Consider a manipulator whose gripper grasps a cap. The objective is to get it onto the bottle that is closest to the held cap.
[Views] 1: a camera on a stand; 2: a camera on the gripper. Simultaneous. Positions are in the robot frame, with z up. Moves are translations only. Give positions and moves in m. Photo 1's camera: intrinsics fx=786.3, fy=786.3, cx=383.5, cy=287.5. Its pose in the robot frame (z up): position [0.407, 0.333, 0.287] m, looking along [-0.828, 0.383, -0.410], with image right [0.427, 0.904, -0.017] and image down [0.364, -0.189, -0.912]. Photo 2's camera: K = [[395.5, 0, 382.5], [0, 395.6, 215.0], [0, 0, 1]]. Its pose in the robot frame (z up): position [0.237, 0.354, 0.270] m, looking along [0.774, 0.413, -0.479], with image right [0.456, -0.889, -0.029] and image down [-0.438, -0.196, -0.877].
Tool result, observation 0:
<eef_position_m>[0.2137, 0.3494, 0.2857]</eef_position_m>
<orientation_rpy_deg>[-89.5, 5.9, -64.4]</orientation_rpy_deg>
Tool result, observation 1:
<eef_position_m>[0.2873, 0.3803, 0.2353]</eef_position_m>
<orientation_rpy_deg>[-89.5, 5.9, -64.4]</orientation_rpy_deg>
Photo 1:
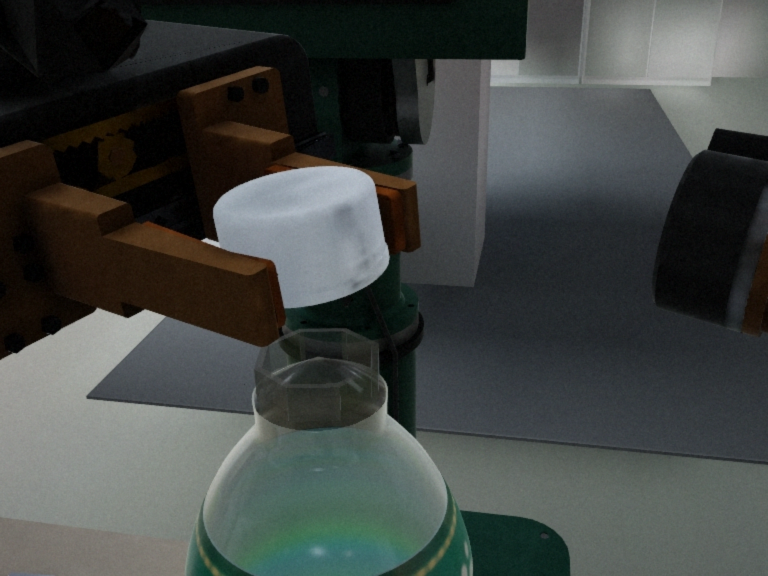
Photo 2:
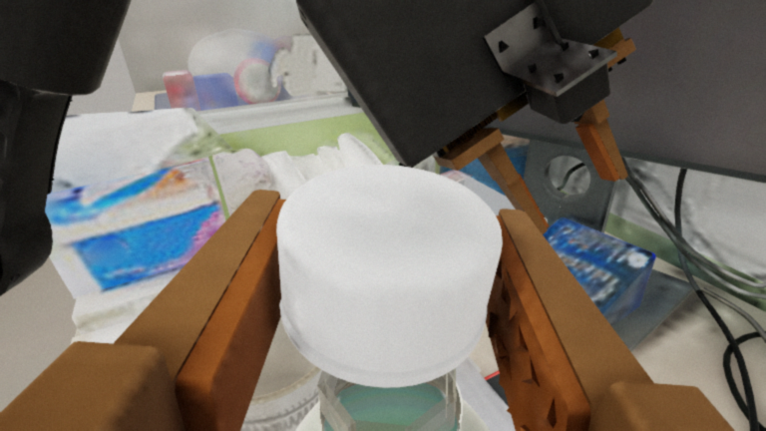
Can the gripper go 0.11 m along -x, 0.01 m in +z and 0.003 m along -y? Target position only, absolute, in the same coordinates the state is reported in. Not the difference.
[0.1773, 0.3773, 0.2453]
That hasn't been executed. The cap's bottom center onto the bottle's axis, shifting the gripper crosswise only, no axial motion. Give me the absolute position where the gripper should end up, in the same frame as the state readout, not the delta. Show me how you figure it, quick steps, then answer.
Now at [0.2873, 0.3803, 0.2353]
Move by [0.0016, 0.0003, 0.0000]
x: 0.2873 + 0.0016 = 0.2889
y: 0.3803 + 0.0003 = 0.3806
z: 0.2353 + 0.0000 = 0.2353
Final answer: [0.2889, 0.3806, 0.2353]
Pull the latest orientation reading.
[-89.5, 5.9, -64.4]
